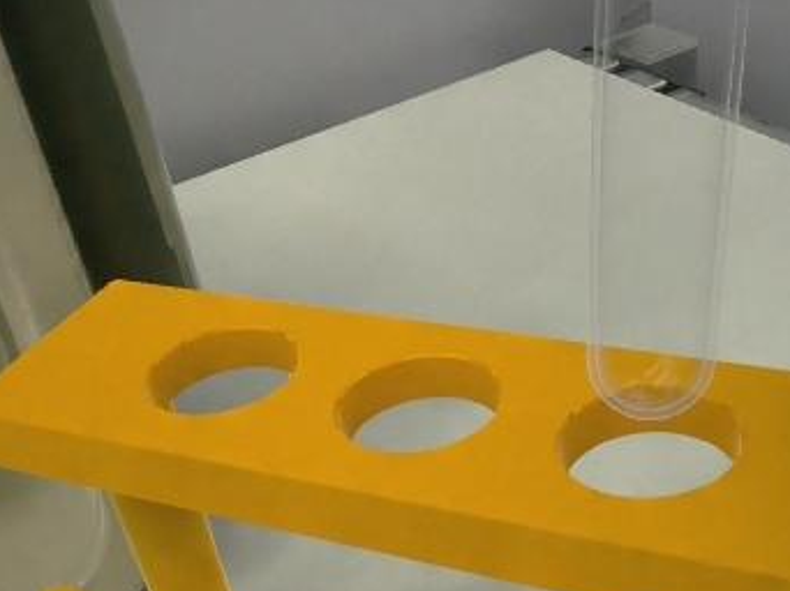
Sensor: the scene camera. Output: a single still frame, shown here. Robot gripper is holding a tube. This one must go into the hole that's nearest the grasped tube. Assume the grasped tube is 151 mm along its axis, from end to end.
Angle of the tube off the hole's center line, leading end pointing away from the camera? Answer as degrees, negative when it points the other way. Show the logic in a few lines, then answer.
Leading end at (647, 411)
30 mm back along its center line: (661, 166)
If it were straight, that would be at (637, 177)
The difference has a component of 10.6 px farther from the camera
At about 4.14 px/mm, that's 10.6 / 4.14 = 2.6 mm
Its top leans asin(2.6 / 30) = 5° that way, so its leading end points closer to the camera
Answer: -5
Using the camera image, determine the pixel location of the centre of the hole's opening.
(648, 438)
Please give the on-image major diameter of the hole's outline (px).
185
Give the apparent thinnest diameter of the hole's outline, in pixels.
108
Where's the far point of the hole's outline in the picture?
(646, 387)
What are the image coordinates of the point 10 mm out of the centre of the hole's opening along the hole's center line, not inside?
(645, 369)
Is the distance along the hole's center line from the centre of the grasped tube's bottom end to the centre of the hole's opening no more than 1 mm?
No
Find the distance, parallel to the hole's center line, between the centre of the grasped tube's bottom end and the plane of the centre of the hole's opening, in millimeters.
3.8 mm
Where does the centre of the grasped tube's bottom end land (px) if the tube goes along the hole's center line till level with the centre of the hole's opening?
(648, 437)
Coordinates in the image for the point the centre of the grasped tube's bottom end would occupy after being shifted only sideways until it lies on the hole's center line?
(647, 412)
